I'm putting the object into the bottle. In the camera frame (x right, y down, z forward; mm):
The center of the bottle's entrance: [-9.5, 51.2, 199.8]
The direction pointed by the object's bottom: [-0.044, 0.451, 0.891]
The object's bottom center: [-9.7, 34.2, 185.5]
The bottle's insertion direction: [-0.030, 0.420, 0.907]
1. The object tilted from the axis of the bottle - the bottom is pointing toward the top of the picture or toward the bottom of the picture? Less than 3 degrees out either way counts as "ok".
ok
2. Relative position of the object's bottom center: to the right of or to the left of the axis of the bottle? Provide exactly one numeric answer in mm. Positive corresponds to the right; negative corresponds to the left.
-1
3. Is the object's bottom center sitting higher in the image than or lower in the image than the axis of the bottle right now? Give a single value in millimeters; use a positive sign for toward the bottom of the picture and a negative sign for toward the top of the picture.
-9
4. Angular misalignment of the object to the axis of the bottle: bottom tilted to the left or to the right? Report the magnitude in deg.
left, 0.8 degrees
